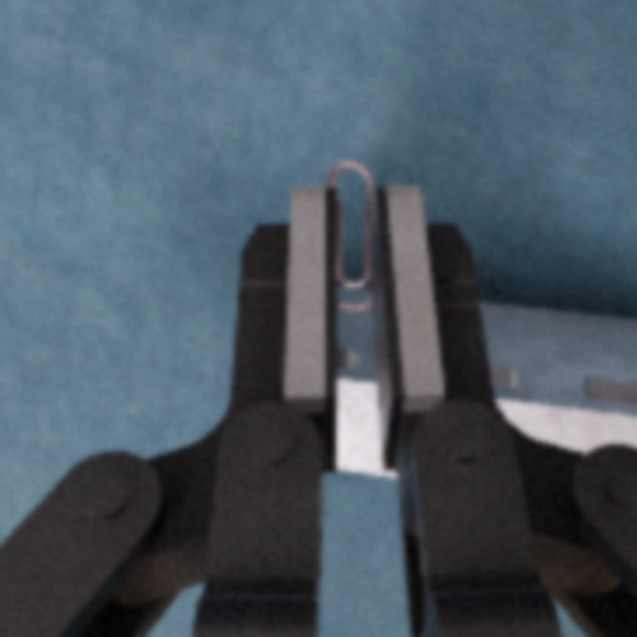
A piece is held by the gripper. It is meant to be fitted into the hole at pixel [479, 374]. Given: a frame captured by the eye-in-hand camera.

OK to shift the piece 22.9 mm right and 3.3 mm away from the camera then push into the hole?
Not yet. Tilt the piece's rear end 4 degrees away from the camera, pivoting on its leading end. Then make that move, and slide it straight in.
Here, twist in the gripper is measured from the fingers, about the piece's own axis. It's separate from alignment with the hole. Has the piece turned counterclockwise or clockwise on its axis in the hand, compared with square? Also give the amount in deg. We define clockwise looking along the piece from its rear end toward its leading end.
Can't tell exactly from this view: probably between 34 degrees clockwise and 4 degrees clockwise. I'd look again from closer, or from another side.
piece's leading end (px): (352, 309)
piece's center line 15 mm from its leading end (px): (353, 235)
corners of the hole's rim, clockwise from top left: (444, 359), (517, 368), (516, 390), (441, 380)
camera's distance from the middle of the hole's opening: 16.4 cm
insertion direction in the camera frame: [-0.01, 0.85, 0.53]
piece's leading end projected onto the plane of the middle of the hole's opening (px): (351, 377)
